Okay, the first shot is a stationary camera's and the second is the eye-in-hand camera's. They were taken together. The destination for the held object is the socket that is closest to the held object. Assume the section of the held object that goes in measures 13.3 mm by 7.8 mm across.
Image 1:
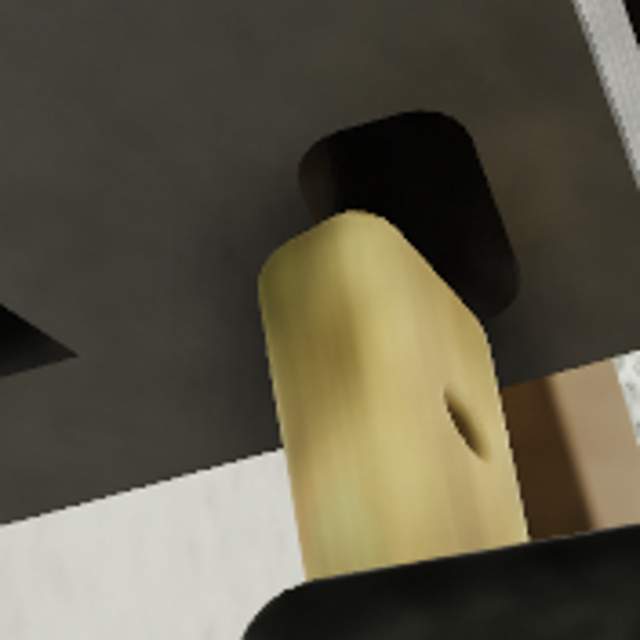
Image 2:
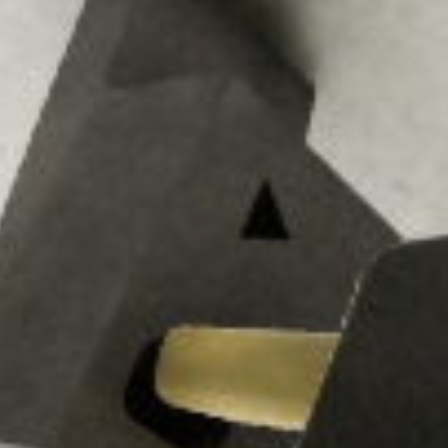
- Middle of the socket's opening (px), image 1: [410, 227]
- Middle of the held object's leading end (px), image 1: [367, 284]
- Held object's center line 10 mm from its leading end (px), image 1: [392, 419]
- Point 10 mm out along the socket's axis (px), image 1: [428, 355]
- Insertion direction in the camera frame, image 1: [-0.06, -0.64, 0.77]
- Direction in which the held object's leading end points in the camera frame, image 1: [-0.10, -0.67, 0.74]
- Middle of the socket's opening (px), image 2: [182, 401]
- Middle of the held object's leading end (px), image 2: [197, 373]
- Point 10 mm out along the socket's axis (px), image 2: [250, 410]
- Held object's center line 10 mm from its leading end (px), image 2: [262, 379]
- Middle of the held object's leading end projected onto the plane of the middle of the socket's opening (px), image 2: [185, 372]
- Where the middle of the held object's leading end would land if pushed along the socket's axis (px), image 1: [364, 260]
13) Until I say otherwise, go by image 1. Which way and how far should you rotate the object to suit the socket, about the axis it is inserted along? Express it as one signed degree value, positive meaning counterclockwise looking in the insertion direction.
-16°
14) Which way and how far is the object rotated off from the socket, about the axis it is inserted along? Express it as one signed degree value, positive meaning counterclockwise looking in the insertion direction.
+16°
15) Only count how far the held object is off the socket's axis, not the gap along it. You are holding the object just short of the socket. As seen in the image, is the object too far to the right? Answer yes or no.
No
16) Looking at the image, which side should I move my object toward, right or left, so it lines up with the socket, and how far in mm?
Right, 2.5 mm
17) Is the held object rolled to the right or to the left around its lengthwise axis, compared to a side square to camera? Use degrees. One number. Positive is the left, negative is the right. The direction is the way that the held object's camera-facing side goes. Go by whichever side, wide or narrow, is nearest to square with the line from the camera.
24
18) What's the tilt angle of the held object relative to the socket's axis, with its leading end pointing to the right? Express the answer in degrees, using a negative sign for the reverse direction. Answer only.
-2
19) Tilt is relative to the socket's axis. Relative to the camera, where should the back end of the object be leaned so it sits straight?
Toward the camera
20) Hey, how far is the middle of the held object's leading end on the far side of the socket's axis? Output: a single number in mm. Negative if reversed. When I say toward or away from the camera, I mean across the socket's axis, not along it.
1.7
